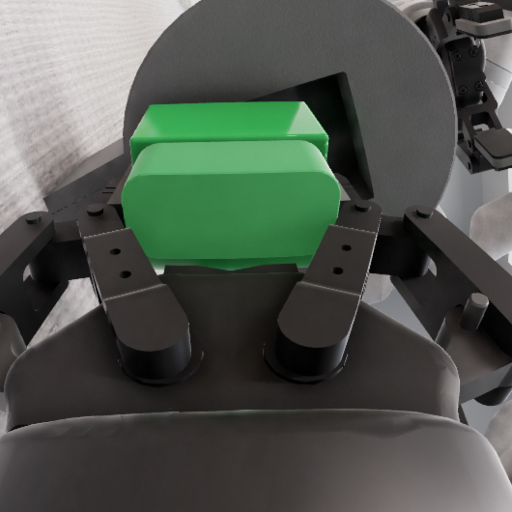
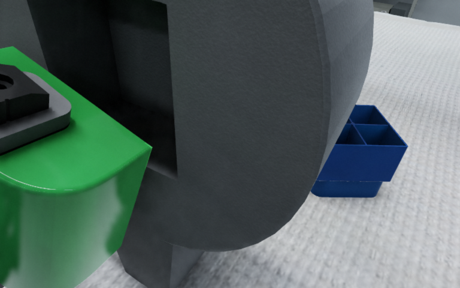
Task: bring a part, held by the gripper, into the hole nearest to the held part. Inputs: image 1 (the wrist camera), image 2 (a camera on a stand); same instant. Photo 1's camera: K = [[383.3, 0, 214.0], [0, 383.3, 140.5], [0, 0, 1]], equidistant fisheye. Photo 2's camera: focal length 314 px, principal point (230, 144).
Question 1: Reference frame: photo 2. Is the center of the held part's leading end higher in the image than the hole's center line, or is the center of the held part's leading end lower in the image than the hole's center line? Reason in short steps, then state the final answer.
Leading end at (71, 158), hole at (102, 83)
Gap along the axis ≈ 15.2 mm
Pushed straight in, it lands at (102, 139)
Its miss has a component of 49.1 px down in the image
Scale that way ≈ 2.63 px/mm
Offset = 49.1 / 2.63 = 18.7 mm
So: lower
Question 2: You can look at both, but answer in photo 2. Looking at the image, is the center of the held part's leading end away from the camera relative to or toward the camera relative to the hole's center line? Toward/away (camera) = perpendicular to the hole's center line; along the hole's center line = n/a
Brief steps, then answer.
Photo 2: leading end at (71, 158), hole at (102, 83)
Photo 1: leading end at (228, 174), hole at (295, 158)
Let g be the gap along the axis, d the offset away from photo 2's camera, and s the offset downward in photo 2
s ≈ 18.7 mm
In photo 2 it looks 24.2 mm out along the axis: 0.83 g + 0.55 d - 0.05 s = 24.2
In photo 1 it looks 1.3 mm out along the axis: 0.39 g - 0.7 d + 0.6 s = 1.3
Solving: g = 15.3 mm, d = 22.7 mm
So: away
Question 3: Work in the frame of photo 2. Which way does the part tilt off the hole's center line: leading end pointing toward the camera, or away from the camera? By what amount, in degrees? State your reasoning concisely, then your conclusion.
If it were straight, the part would be seen about 67° from end-on
It's seen about 61° from end-on
Its rear end leans 67 - 61 = 6° toward the camera, so its leading end points away from the camera
So: away, 6°
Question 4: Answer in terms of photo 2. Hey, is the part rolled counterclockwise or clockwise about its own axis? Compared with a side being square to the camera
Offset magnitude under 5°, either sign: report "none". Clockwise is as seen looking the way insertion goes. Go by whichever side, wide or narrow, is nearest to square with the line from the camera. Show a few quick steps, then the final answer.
Across its leading end, its midline runs from (13, 114) to (134, 205)
Square to the camera, that would run from (21, 86) to (116, 222)
So it's rolled about 33° counterclockwise
So: counterclockwise
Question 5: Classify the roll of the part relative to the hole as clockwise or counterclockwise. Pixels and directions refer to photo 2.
clockwise
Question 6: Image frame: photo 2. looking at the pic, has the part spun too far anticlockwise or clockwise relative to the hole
clockwise
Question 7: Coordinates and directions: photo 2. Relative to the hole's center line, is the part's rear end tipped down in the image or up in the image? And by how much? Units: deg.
up, 2°
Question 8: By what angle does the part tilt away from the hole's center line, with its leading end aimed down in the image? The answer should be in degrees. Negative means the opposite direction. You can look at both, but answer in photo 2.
+2
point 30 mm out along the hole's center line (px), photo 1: (301, 188)
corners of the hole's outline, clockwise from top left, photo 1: (205, 114), (345, 70), (374, 198), (249, 232)
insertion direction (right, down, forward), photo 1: [0.12, -0.34, 0.93]
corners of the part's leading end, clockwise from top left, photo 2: (10, 44), (153, 146), (120, 247), (16, 165)
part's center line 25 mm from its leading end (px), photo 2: (9, 193)
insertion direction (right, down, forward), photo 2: [0.50, -0.49, 0.71]
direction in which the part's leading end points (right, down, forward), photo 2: [0.44, -0.44, 0.79]
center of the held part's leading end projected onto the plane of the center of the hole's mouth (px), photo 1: (231, 160)
